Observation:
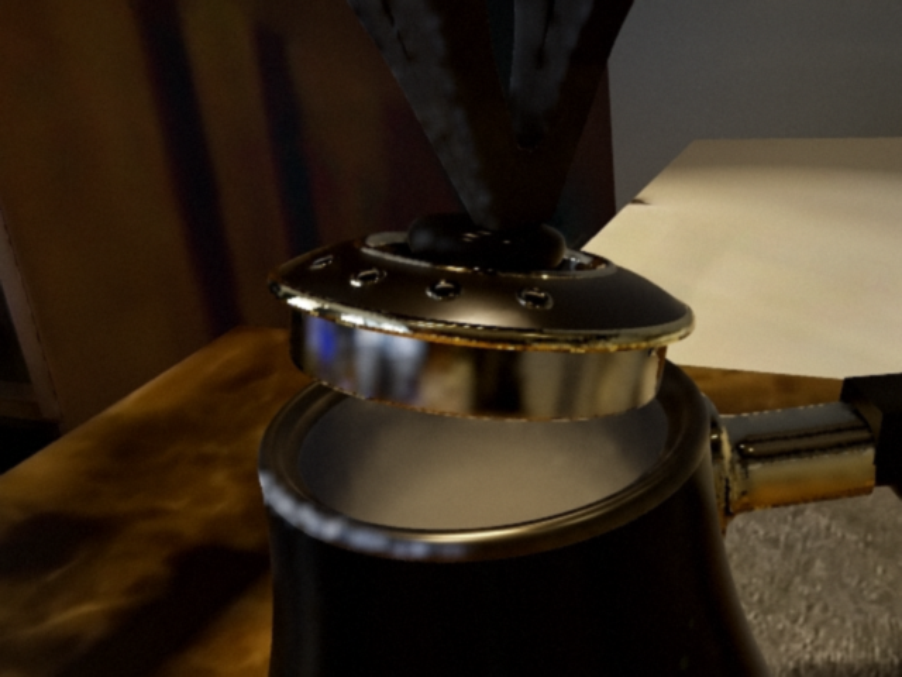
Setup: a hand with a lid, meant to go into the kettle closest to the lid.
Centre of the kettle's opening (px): [478, 410]

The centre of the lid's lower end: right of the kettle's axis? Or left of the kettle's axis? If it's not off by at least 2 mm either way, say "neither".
neither
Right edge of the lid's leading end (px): [655, 382]
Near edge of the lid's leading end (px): [488, 421]
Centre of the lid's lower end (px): [473, 366]
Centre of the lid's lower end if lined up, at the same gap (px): [471, 346]
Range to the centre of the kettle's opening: 20.9 cm

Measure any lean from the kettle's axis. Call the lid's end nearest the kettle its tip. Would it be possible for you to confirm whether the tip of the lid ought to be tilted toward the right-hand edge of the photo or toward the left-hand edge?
It ought to be tilted toward the right-hand edge.
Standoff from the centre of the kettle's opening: 14 mm

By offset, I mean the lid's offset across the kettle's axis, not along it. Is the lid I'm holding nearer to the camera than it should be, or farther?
It's nearer than it should be.

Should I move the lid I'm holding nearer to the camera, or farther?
I should move it farther.

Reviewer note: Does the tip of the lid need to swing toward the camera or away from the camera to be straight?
The tip needs to swing 10° away from the camera.
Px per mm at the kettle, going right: 4.9
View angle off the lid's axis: 76°
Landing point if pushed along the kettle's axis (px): [481, 432]
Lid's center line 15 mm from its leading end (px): [481, 289]
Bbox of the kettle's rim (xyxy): [276, 329, 689, 527]
